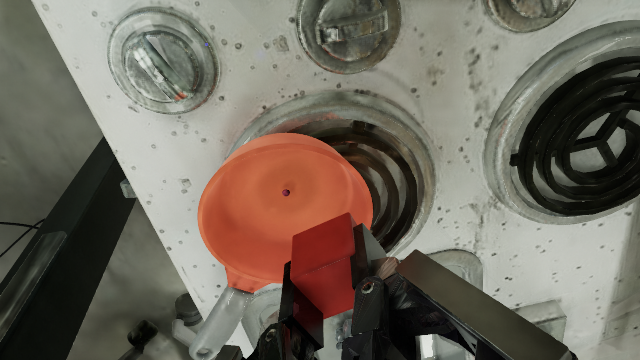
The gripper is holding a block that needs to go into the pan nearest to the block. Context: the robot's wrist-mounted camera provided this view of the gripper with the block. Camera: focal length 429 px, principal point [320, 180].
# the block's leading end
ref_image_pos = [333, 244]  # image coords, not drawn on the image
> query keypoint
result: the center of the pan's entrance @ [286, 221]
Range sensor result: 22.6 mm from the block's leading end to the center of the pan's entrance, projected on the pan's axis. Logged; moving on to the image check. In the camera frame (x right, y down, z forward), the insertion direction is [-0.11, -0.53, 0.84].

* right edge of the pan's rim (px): [367, 209]
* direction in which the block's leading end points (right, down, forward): [-0.02, -0.52, 0.85]
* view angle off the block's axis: 40.2°
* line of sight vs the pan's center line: 37.6°
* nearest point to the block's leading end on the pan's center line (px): [289, 250]
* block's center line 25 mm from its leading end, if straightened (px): [341, 282]
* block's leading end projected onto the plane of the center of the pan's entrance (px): [328, 216]
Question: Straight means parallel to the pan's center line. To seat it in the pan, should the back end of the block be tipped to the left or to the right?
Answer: right
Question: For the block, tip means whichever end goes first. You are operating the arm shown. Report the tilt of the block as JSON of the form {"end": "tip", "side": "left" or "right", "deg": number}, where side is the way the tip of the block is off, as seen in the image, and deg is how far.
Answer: {"end": "tip", "side": "right", "deg": 4.9}
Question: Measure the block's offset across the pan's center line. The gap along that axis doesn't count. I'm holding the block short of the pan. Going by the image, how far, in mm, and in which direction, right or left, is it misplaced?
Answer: 21.6 mm, right
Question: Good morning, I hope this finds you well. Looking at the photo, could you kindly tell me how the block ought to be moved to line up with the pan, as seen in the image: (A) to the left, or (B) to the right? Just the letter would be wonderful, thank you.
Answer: A
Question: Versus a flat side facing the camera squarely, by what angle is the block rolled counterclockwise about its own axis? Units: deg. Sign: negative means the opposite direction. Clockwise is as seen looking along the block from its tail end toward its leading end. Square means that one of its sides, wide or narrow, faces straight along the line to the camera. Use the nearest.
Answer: 23.1
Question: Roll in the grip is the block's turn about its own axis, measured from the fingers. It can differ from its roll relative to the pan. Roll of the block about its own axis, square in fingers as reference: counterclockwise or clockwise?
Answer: clockwise
